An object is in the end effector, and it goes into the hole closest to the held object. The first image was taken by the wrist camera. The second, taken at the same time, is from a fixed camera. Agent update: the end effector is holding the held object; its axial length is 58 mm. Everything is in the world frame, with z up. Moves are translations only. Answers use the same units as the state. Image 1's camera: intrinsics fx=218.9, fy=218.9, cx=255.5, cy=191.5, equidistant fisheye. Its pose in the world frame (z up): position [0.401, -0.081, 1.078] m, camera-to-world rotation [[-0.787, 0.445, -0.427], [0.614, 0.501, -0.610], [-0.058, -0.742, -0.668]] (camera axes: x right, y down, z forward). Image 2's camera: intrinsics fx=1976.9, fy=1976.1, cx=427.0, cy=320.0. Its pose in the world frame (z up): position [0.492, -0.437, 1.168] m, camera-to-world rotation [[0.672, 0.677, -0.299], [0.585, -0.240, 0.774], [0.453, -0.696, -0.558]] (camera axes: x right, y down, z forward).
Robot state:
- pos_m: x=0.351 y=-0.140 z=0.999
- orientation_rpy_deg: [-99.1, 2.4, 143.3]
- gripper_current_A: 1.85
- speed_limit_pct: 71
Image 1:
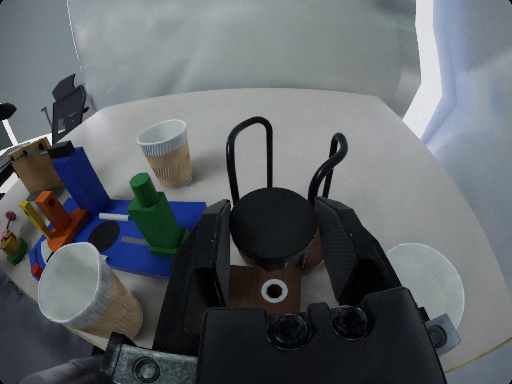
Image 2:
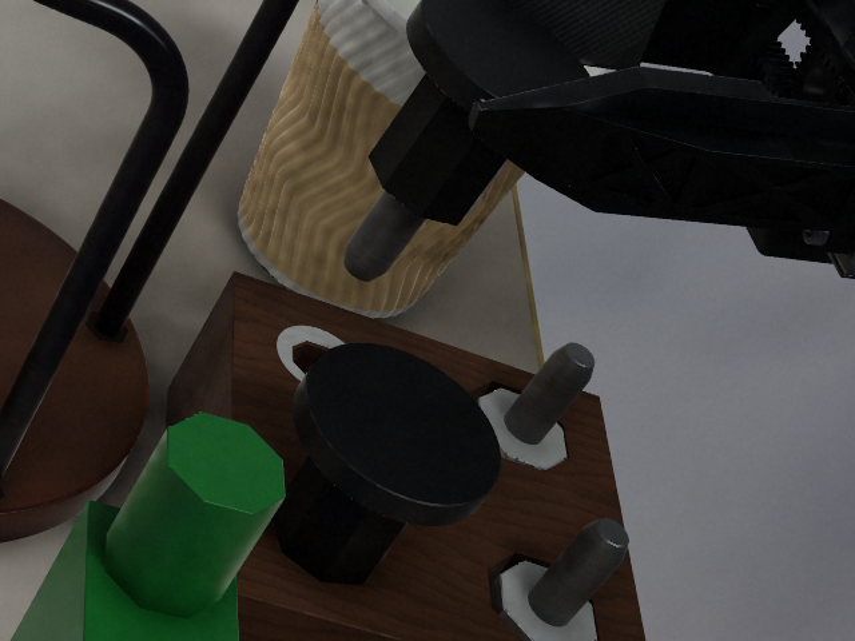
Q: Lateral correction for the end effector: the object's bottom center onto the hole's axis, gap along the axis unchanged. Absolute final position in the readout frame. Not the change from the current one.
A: x=0.352 y=-0.135 z=0.999
